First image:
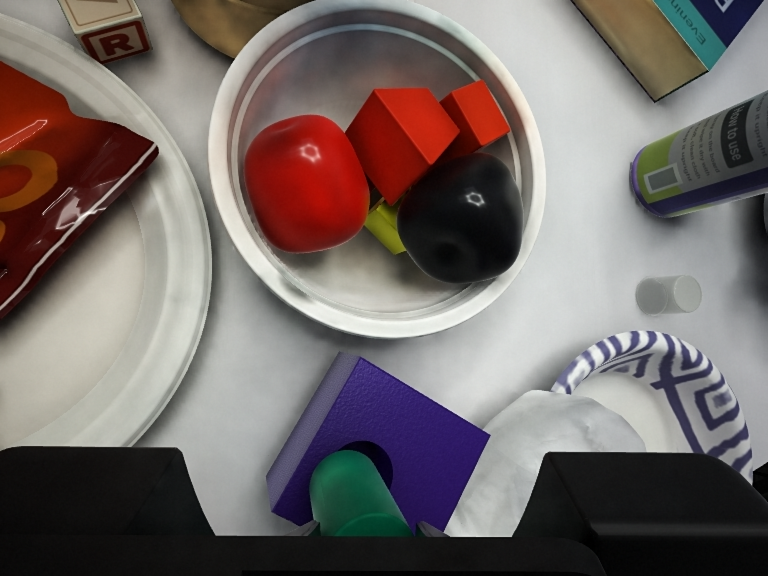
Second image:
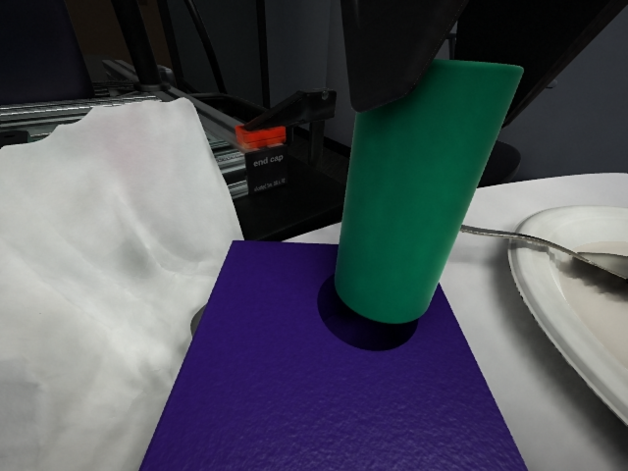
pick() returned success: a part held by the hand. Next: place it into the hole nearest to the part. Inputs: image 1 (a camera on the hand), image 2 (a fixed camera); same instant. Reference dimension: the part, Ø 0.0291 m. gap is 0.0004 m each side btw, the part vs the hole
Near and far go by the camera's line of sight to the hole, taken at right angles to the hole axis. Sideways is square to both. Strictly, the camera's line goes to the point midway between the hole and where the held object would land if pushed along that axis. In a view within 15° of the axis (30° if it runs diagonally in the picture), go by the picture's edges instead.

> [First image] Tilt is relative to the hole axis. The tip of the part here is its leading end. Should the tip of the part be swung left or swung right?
It should be swung left.

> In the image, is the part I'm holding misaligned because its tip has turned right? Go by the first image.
Yes

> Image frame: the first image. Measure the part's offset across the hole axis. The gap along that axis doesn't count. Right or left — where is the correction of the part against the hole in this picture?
Right

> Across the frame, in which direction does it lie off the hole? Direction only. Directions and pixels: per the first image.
left

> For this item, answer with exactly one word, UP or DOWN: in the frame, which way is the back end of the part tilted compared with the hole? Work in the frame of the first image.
DOWN

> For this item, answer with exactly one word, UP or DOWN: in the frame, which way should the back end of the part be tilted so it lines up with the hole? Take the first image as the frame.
UP

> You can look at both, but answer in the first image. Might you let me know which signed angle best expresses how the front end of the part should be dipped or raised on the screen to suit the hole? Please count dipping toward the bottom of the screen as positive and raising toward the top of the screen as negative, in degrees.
+4°

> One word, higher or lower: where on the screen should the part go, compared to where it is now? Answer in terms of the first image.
higher

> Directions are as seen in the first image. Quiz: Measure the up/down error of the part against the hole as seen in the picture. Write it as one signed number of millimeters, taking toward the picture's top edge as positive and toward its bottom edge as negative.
-2.1 mm

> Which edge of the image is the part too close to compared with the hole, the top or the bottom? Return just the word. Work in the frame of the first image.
bottom
